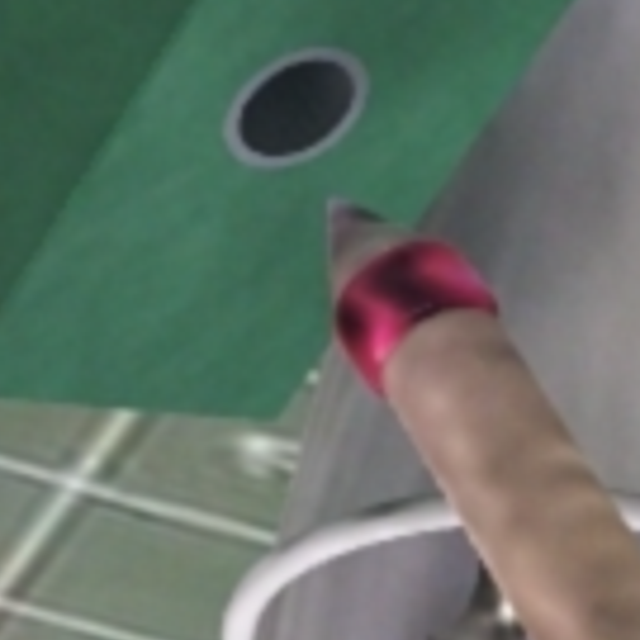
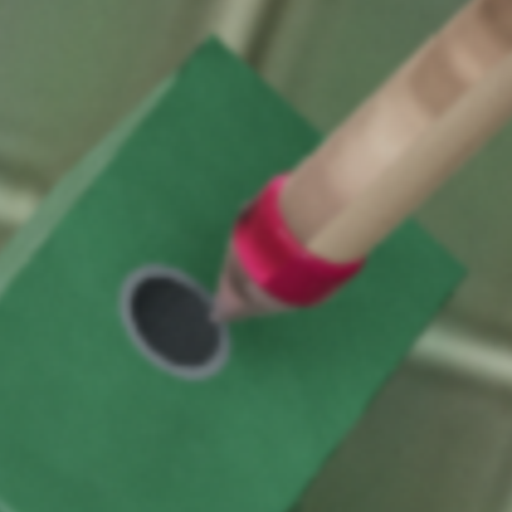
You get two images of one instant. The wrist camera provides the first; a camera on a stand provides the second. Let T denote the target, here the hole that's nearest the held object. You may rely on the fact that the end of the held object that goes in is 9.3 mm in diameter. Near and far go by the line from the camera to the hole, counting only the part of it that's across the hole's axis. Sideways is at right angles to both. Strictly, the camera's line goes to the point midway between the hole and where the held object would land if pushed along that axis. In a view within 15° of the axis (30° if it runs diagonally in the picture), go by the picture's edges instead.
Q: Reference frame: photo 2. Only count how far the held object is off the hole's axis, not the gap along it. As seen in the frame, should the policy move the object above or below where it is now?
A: Above

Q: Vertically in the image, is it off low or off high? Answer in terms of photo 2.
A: Low

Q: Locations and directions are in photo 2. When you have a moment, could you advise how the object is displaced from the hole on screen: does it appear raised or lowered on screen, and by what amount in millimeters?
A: Lowered, 2.5 mm

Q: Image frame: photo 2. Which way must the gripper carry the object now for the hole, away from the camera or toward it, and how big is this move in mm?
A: Away from the camera, 3.1 mm.
